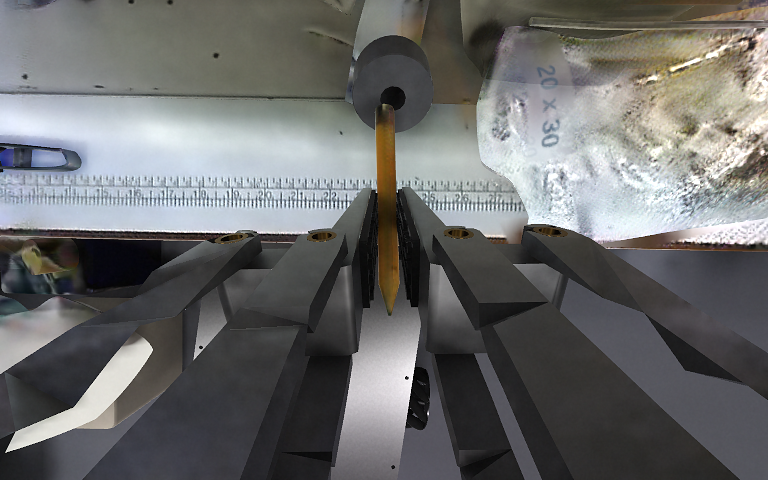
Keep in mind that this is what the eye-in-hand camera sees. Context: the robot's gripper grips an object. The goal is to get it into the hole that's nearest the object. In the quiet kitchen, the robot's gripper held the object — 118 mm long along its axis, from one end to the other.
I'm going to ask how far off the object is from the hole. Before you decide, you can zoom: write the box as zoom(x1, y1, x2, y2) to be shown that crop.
zoom(330, 80, 430, 180)
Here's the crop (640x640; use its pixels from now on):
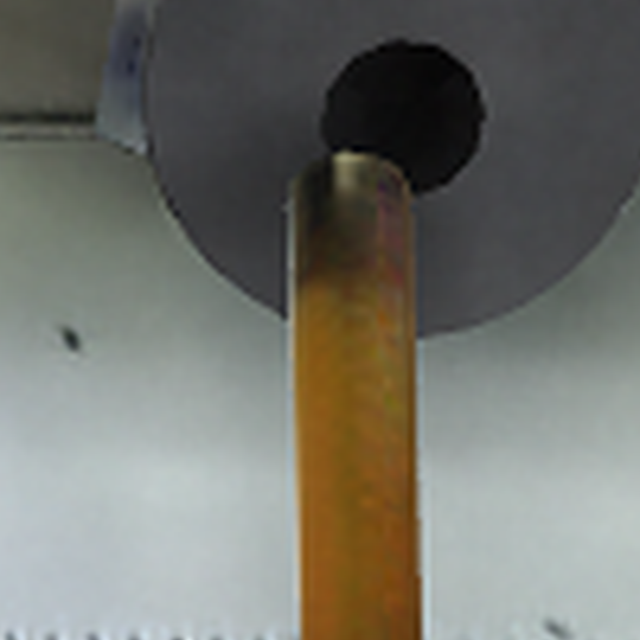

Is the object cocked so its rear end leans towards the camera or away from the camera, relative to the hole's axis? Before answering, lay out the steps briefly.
If it were straight, the object would be seen about 34° from end-on
It's seen about 49° from end-on
Its rear end leans 49 - 34 = 15° away from the camera, so its leading end points towards the camera
Answer: away

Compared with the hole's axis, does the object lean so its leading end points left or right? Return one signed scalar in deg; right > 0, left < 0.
1
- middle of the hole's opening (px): [402, 123]
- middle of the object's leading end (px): [349, 188]
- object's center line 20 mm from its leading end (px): [353, 376]
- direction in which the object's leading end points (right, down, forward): [-0.02, -0.97, 0.23]
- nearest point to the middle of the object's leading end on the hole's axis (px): [406, 179]
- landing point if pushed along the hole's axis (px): [346, 131]
